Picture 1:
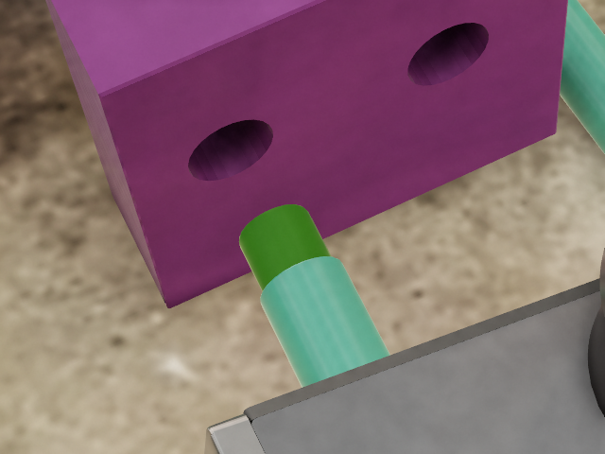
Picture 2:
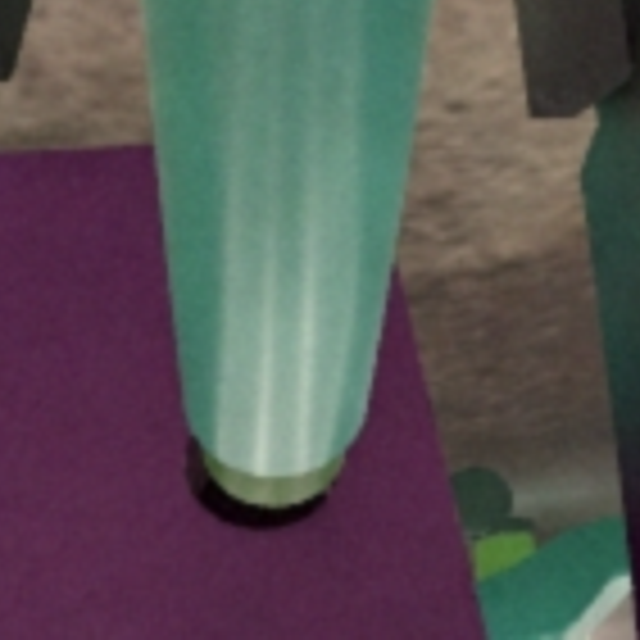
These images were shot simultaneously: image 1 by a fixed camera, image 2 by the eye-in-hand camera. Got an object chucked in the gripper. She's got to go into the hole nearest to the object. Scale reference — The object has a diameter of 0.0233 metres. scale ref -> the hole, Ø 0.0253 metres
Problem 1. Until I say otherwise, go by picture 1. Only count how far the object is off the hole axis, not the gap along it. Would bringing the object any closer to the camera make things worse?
Yes
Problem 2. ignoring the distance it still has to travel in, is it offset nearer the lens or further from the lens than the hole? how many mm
nearer the lens, 8 mm
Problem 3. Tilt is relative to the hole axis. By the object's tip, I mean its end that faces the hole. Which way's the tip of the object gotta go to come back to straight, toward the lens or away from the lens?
Away
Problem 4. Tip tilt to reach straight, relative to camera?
2° away from the camera.
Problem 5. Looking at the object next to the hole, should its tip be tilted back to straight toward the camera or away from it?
Its tip should be tilted back away from the camera.
